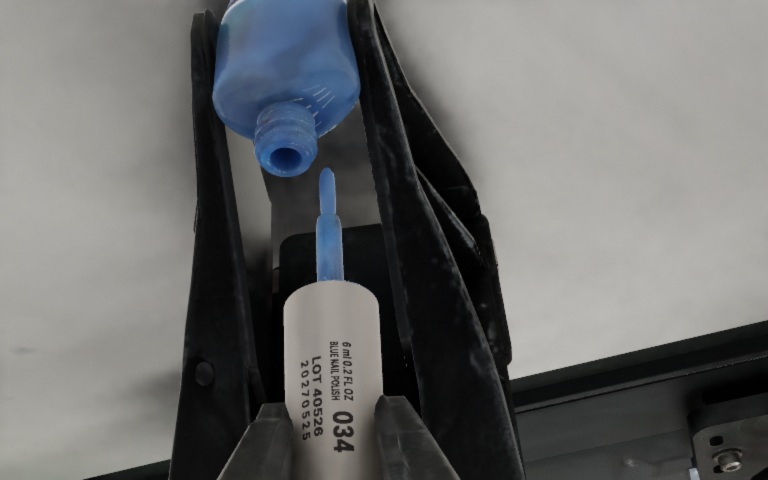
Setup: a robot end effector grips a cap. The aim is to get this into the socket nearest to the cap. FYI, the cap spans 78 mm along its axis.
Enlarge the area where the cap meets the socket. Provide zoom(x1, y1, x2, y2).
zoom(250, 110, 440, 300)
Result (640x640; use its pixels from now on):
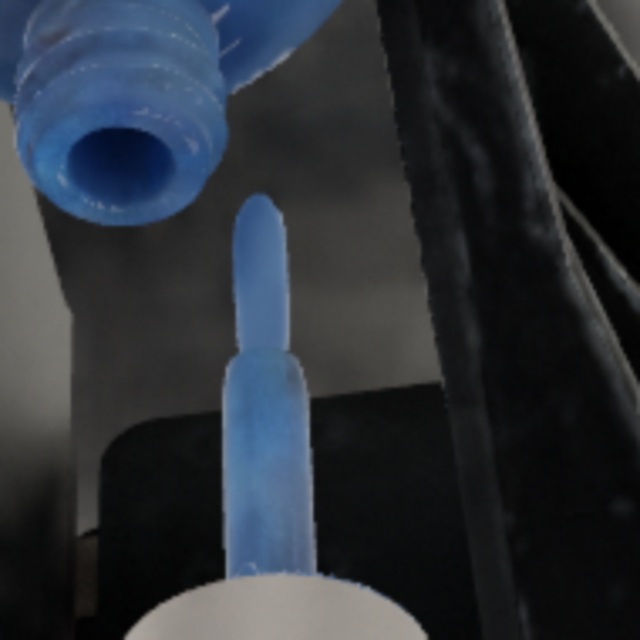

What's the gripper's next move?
Shift the cap 8.1 mm left and 1.5 mm closer to the camera. Then guide it straight in.

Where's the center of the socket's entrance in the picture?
[120, 166]

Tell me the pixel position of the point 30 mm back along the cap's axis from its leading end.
[271, 603]

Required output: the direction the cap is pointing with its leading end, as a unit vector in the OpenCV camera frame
[-0.07, -0.76, 0.64]

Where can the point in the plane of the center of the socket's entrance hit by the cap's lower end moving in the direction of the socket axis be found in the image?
[257, 182]
